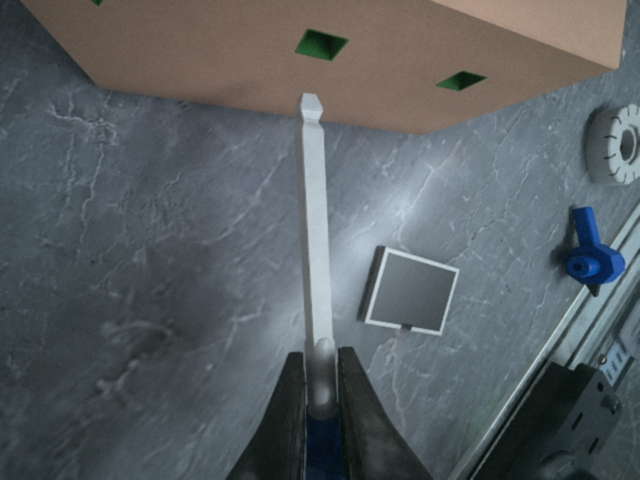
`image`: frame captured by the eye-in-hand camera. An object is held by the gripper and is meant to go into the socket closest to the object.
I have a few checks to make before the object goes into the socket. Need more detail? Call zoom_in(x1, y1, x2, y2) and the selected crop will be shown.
zoom_in(220, 0, 460, 240)
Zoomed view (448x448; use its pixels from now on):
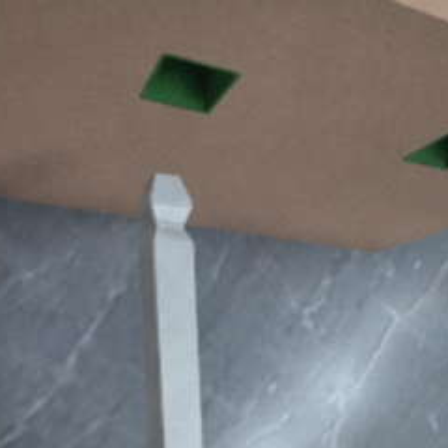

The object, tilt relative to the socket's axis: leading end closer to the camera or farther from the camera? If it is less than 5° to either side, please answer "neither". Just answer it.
neither

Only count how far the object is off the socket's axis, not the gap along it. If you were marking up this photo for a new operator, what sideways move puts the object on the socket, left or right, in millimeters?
Right, 4 mm

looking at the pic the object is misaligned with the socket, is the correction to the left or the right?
to the right

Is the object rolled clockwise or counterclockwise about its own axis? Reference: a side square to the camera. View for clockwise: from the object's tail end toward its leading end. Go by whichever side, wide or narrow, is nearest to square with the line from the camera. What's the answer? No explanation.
Clockwise

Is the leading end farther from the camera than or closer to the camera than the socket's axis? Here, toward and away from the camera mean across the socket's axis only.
Farther

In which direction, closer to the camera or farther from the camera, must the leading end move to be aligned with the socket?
Closer
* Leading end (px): (162, 178)
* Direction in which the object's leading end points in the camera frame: [-0.05, -0.99, -0.10]
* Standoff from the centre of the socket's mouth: 12 mm
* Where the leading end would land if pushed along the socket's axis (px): (163, 103)
